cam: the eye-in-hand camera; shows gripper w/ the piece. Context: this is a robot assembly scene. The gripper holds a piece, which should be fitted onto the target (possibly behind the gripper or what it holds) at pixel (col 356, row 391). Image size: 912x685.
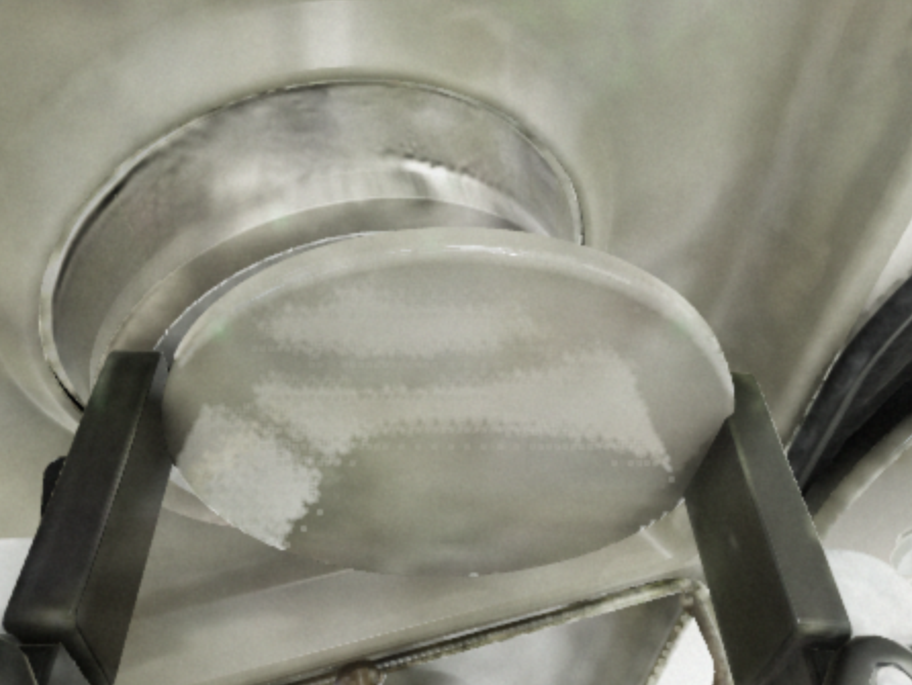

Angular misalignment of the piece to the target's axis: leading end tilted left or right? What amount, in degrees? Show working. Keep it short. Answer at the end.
Leading end at (448, 423)
10 mm back along its center line: (450, 486)
If it were straight, that would be at (468, 482)
The difference has a component of 18.9 px left
At about 7.18 px/mm, that's 18.9 / 7.18 = 2.6 mm
Its tail end leans asin(2.6 / 10) = 15° that way, so its leading end points right
Answer: right, 15°

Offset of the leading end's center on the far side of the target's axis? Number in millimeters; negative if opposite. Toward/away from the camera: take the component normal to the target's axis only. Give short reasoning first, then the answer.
Leading end at (448, 423), target at (356, 391)
Gap along the axis ≈ 14.7 mm
Pushed straight on, it lands at (423, 350)
Its miss has a component of 18.6 px to the near side
Scale that way ≈ 3.85 px/mm
Offset = 18.6 / 3.85 = 4.8 mm
Answer: -4.8

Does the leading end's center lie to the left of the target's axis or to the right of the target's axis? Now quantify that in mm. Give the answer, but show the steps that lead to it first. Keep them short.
Leading end at (448, 423), target at (356, 391)
Gap along the axis ≈ 14.7 mm
Pushed straight on, it lands at (423, 350)
Its miss has a component of 76.0 px right
Scale that way ≈ 6.16 px/mm
Offset = 76.0 / 6.16 = 12.3 mm
Answer: right, 12.3 mm
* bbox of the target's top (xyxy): [136, 235, 548, 513]
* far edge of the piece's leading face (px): (478, 551)
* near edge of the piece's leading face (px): (403, 225)
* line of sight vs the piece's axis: 57°
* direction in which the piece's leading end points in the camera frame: [-0.02, -0.65, 0.76]
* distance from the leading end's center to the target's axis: 13.2 mm
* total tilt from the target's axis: 15°
